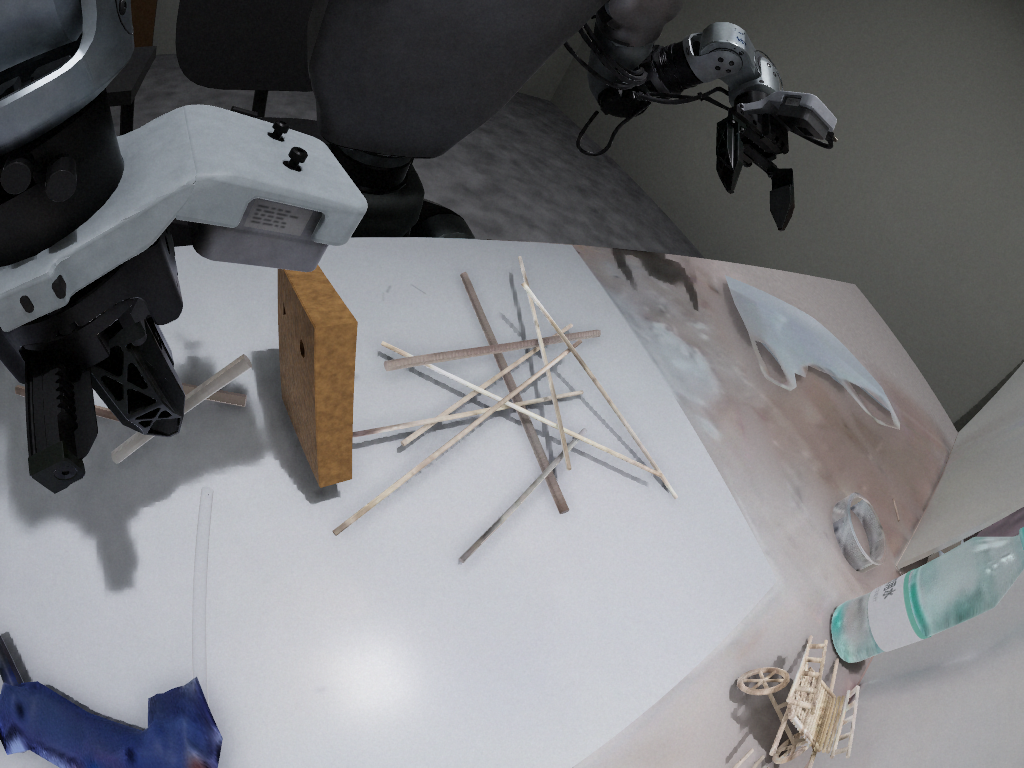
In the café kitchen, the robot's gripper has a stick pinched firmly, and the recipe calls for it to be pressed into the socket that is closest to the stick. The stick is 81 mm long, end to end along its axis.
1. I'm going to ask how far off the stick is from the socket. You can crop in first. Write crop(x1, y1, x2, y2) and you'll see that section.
crop(130, 290, 310, 470)
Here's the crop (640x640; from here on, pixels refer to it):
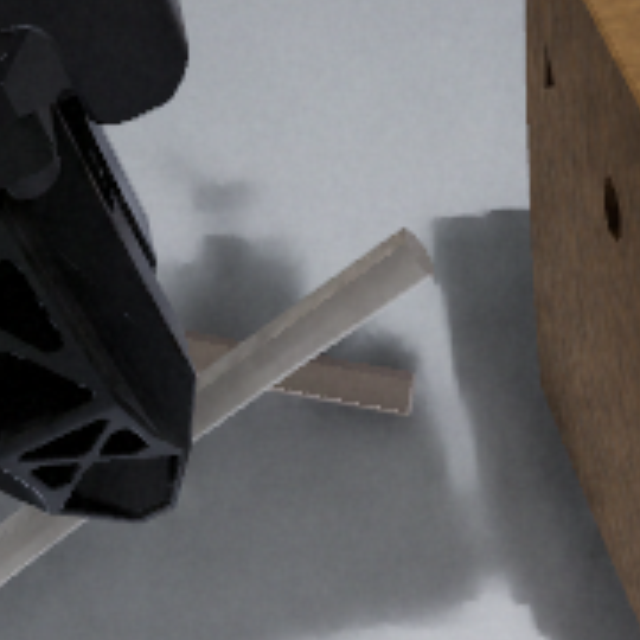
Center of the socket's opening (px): [612, 210]
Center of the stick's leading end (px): [419, 253]
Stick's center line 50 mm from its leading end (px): [107, 471]
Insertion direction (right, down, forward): [0.79, -0.18, 0.59]
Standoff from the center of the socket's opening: 23.9 mm
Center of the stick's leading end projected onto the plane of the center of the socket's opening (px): [611, 219]

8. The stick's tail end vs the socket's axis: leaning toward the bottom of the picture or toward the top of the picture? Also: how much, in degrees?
Down, 22°

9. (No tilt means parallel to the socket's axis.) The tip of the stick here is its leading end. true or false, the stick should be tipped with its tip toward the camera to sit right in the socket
false

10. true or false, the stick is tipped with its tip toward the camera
true
